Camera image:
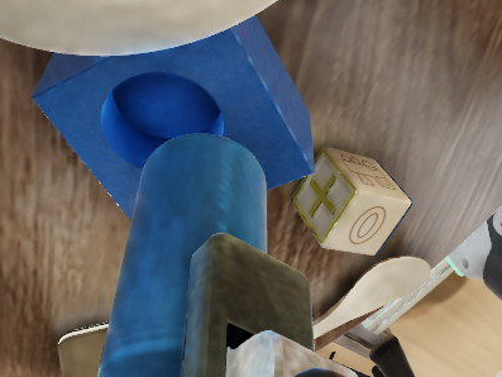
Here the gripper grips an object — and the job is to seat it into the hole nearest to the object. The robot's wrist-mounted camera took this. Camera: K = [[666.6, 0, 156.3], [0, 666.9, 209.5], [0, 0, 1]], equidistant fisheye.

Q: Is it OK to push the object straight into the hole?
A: Not yet. Tilt the object's back end 2.1° farther from the camera, pivoting on its leading end. Move the object 12.5 mm left and 1.6 mm farther from the camera. Then push it straight in.
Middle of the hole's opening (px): (161, 125)
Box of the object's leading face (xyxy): [141, 131, 265, 230]
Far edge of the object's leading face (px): (194, 229)
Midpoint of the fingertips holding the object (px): (203, 307)
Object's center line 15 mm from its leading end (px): (199, 226)
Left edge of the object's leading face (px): (141, 174)
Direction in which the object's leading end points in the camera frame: [0.12, -0.64, 0.76]
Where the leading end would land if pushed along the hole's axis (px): (209, 127)
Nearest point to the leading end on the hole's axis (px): (150, 181)
